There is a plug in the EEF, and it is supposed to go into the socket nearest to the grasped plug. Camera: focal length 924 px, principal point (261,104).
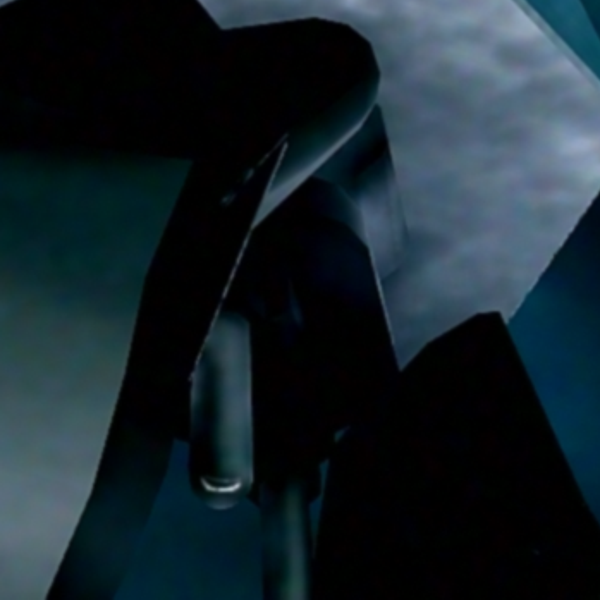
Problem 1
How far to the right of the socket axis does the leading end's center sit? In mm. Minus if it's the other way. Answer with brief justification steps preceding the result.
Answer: Leading end at (251,290), socket at (249,204)
Gap along the axis ≈ 6.3 mm
Pushed straight in, it lands at (252,239)
Its miss has a component of 3.3 px right
Scale that way ≈ 10.54 px/mm
Offset = 3.3 / 10.54 = 0.3 mm
Answer: 0.3

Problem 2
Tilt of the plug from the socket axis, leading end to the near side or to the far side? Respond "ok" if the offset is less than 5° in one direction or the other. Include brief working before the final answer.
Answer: If it were straight, the plug would be seen about 50° from end-on
It's seen about 43° from end-on
Its rear end leans 50 - 43 = 7° to the near side, so its leading end points to the far side
Answer: Far side

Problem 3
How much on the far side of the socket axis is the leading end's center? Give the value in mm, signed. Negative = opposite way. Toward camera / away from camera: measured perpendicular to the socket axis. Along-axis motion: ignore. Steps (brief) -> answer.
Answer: Leading end at (251,290), socket at (249,204)
Gap along the axis ≈ 6.3 mm
Pushed straight in, it lands at (252,239)
Its miss has a component of 35.6 px to the far side
Scale that way ≈ 7.45 px/mm
Offset = 35.6 / 7.45 = 4.8 mm
Answer: 4.8

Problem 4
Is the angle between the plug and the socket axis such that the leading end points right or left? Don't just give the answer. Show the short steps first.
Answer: Leading end at (251,290)
20 mm back along its center line: (256,481)
If it were straight, that would be at (248,499)
The difference has a component of 7.9 px right
At about 13.61 px/mm, that's 7.9 / 13.61 = 0.6 mm
Its rear end leans asin(0.6 / 20) = 2° that way, so its leading end points left
Answer: Left

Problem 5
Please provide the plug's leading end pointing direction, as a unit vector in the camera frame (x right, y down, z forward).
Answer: [-0.03, -0.53, 0.85]

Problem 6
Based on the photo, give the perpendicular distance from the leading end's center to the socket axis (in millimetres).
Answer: 4.8
